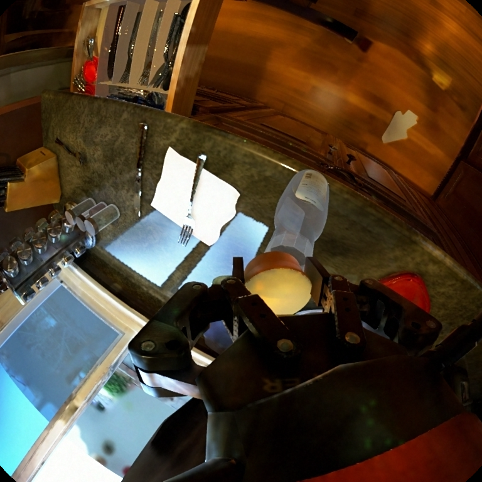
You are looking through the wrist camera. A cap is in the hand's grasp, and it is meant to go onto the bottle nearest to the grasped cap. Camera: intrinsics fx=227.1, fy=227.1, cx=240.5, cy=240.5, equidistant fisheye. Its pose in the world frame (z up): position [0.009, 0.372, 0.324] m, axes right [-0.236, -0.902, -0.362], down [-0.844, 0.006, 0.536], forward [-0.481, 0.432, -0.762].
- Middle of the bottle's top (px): x=286, y=264
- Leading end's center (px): x=272, y=274
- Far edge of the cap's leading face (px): x=266, y=294
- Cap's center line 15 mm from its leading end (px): x=275, y=288
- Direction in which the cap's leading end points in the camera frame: [-0.02, -0.53, 0.85]
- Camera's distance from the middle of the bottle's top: 18.7 cm
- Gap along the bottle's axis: 0.014 m
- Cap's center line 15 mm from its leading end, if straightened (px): x=267, y=287
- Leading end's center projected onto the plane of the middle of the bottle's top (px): x=276, y=263
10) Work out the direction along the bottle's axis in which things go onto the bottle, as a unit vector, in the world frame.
[0.00, 0.00, -1.00]
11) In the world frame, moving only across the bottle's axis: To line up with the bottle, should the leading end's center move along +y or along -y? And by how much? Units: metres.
0.008 m -y
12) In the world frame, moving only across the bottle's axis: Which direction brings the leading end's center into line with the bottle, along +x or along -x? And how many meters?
0.001 m -x
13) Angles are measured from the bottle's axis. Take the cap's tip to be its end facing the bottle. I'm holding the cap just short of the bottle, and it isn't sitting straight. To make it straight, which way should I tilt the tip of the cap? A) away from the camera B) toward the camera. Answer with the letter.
B
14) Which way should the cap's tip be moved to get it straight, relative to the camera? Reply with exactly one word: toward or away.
toward
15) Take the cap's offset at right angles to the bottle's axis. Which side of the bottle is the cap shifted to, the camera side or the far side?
The far side, 3 mm.
